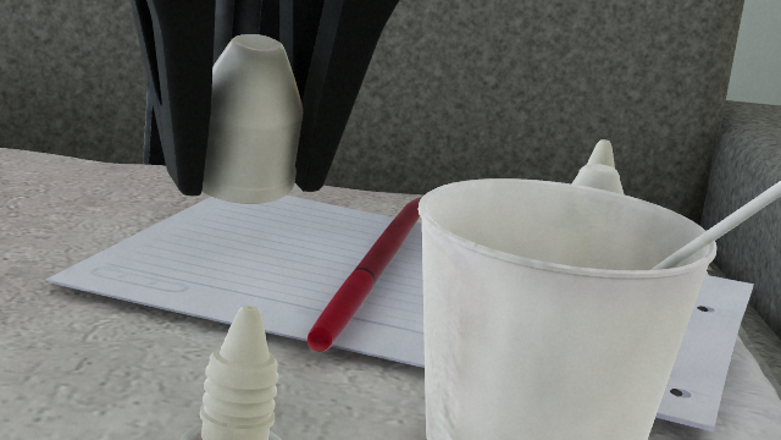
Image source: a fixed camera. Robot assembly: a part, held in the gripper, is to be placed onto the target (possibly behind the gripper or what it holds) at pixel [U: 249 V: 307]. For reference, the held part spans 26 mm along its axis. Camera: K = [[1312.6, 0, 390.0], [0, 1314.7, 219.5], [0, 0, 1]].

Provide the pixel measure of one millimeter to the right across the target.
5.5

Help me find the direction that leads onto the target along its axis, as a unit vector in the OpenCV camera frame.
[-0.11, 0.95, 0.29]

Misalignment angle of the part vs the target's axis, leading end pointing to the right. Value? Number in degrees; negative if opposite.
-3

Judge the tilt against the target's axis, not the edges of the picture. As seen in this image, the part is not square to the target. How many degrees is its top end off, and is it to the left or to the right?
3 degrees, to the right

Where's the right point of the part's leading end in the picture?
(294,184)

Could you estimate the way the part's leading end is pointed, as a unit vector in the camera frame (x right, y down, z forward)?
[-0.17, 0.86, 0.49]

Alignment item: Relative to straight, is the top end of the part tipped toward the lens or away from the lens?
The top end is tipped 13° toward the lens.

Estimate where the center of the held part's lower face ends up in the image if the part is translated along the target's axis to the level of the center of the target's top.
(229,307)

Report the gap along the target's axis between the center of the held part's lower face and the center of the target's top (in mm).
24.8

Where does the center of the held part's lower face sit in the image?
(240,177)

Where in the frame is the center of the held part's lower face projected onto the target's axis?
(260,178)

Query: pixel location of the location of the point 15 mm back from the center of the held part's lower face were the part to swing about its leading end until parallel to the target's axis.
(246,94)
